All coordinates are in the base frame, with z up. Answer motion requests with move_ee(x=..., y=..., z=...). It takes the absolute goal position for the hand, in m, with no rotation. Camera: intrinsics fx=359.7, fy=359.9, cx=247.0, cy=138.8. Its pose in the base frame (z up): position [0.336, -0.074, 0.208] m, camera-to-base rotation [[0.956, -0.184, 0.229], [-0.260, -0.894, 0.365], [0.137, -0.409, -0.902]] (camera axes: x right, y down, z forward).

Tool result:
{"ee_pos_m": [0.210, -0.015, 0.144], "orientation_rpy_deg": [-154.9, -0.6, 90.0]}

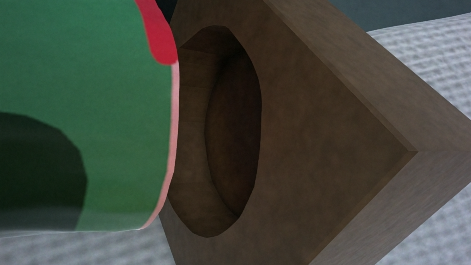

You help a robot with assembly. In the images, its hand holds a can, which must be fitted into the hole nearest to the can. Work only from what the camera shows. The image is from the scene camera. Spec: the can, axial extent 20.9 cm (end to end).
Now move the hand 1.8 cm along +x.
move_ee(x=0.228, y=-0.015, z=0.144)
